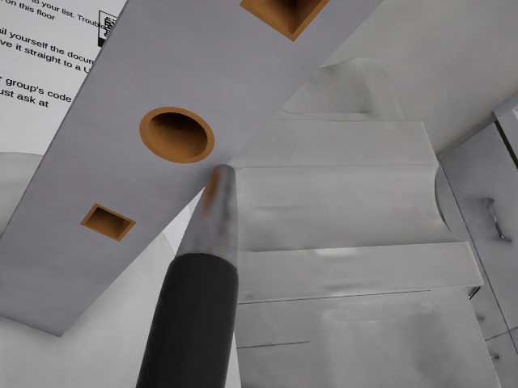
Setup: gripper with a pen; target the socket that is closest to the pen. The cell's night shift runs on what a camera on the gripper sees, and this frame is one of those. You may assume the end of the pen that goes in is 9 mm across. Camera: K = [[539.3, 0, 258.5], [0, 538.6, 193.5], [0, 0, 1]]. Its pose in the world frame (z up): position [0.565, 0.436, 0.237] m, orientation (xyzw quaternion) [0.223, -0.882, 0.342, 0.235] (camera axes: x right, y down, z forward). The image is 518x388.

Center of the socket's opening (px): (176, 136)
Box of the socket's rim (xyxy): [146, 112, 207, 158]
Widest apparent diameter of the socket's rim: 63 px
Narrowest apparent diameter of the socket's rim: 44 px
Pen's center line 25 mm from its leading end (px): (195, 314)
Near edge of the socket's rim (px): (181, 113)
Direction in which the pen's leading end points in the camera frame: [0.12, -0.79, 0.60]
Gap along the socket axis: 1.4 mm
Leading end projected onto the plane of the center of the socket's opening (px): (226, 164)
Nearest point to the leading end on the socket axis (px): (175, 142)
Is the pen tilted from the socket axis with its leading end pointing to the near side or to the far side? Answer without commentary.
Near side
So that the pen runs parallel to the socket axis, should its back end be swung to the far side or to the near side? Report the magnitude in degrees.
Near side, 4°
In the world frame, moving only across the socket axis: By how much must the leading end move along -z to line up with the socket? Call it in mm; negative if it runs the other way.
-0.2
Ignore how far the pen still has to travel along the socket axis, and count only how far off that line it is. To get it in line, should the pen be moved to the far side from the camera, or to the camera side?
To the camera side, 3.3 mm.
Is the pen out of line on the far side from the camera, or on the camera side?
On the far side from the camera, 3.3 mm.
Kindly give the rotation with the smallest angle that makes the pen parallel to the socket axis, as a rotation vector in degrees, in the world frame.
[4, 1, -2]
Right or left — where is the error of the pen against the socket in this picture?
Right
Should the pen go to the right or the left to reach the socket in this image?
The left
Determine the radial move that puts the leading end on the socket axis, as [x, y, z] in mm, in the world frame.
[9.2, 1.4, 0.2]
